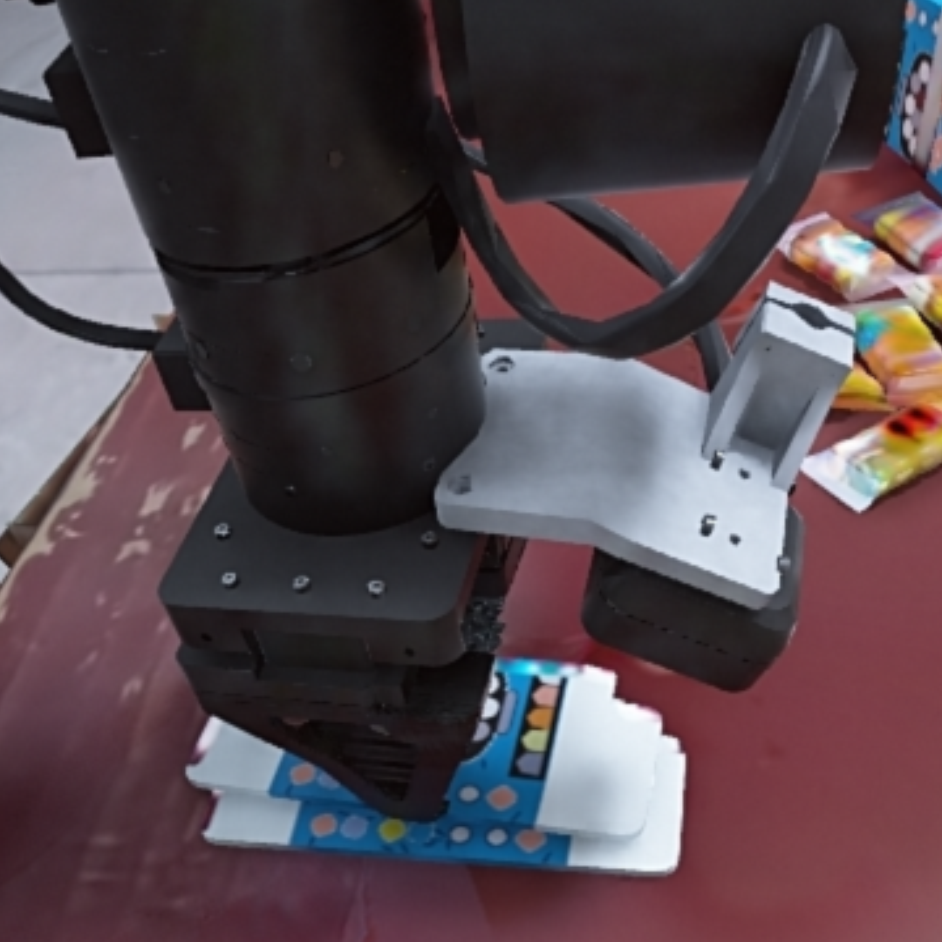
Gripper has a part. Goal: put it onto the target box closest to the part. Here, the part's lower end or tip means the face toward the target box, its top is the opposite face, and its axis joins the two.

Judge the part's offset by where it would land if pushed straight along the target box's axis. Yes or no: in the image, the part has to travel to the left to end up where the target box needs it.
No

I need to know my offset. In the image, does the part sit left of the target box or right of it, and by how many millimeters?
Left of it, 2.3 mm

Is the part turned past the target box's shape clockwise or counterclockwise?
clockwise

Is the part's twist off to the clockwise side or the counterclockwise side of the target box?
clockwise

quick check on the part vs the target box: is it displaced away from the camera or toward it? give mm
away from the camera, 14.1 mm

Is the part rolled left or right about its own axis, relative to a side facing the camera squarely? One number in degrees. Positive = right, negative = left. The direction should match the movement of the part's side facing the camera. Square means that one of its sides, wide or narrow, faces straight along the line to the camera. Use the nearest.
-26

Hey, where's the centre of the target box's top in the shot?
[443, 768]

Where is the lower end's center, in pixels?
[426, 732]

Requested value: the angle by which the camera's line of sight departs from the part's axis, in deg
41 degrees

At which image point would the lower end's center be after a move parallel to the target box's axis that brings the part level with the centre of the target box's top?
[427, 734]
